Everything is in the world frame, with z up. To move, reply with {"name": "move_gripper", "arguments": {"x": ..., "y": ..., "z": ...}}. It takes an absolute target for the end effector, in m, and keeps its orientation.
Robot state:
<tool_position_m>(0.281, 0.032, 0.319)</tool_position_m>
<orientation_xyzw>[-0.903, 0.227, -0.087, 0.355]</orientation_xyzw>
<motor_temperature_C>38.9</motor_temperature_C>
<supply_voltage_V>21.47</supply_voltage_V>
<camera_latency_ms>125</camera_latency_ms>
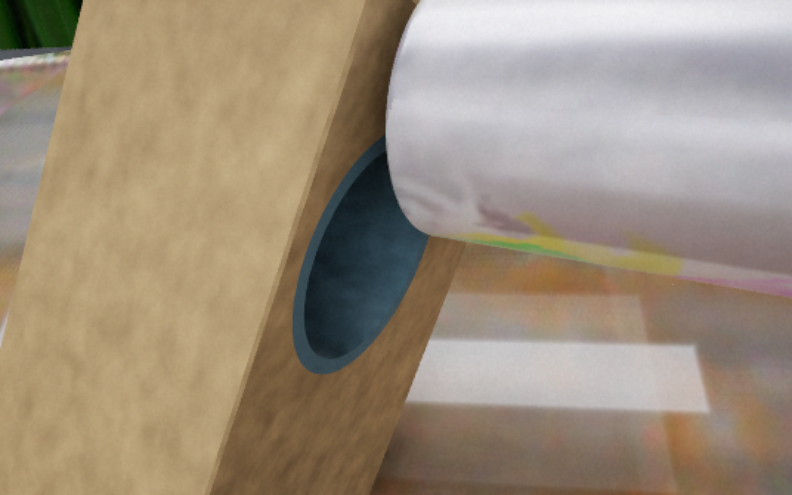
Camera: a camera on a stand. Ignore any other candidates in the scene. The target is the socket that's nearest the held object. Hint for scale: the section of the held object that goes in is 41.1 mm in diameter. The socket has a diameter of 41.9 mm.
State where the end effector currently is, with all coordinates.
(0.281, 0.032, 0.319)
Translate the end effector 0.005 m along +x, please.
{"name": "move_gripper", "arguments": {"x": 0.286, "y": 0.032, "z": 0.319}}
